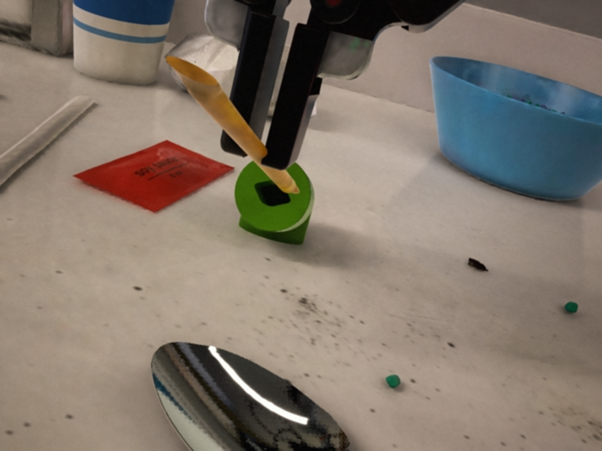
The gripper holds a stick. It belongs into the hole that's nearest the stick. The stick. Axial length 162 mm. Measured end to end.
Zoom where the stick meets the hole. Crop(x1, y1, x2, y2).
crop(240, 120, 360, 240)
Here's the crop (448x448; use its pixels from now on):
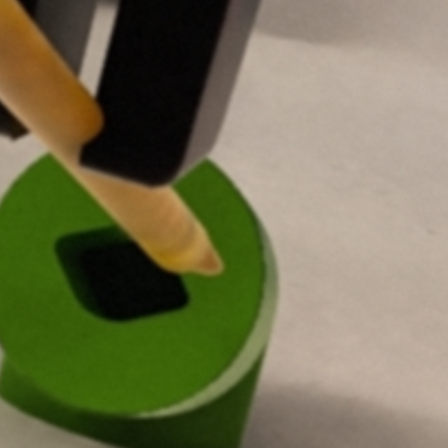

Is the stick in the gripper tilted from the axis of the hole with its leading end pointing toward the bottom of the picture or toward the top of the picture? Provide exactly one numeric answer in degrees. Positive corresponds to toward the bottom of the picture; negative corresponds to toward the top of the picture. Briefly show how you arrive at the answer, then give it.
Leading end at (185, 251)
50 mm back along its center line: (132, 190)
If it were straight, that would be at (130, 208)
The difference has a component of 18.4 px toward the top of the picture
At about 11.34 px/mm, that's 18.4 / 11.34 = 1.6 mm
Its back end leans asin(1.6 / 50) = 2° that way, so its leading end points toward the bottom of the picture
Final answer: 2

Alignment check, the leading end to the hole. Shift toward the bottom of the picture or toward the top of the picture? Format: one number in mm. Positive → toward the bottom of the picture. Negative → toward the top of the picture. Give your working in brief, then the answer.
Leading end at (185, 251), hole at (121, 272)
Gap along the axis ≈ 14.1 mm
Pushed straight in, it lands at (197, 260)
Its miss has a component of 11.6 px toward the top of the picture
Scale that way ≈ 8.66 px/mm
Offset = 11.6 / 8.66 = 1.3 mm
Final answer: 1.3

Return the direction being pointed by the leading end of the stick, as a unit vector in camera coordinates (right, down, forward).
[0.08, 0.05, 1.00]

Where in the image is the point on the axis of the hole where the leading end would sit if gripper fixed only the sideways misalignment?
(105, 264)
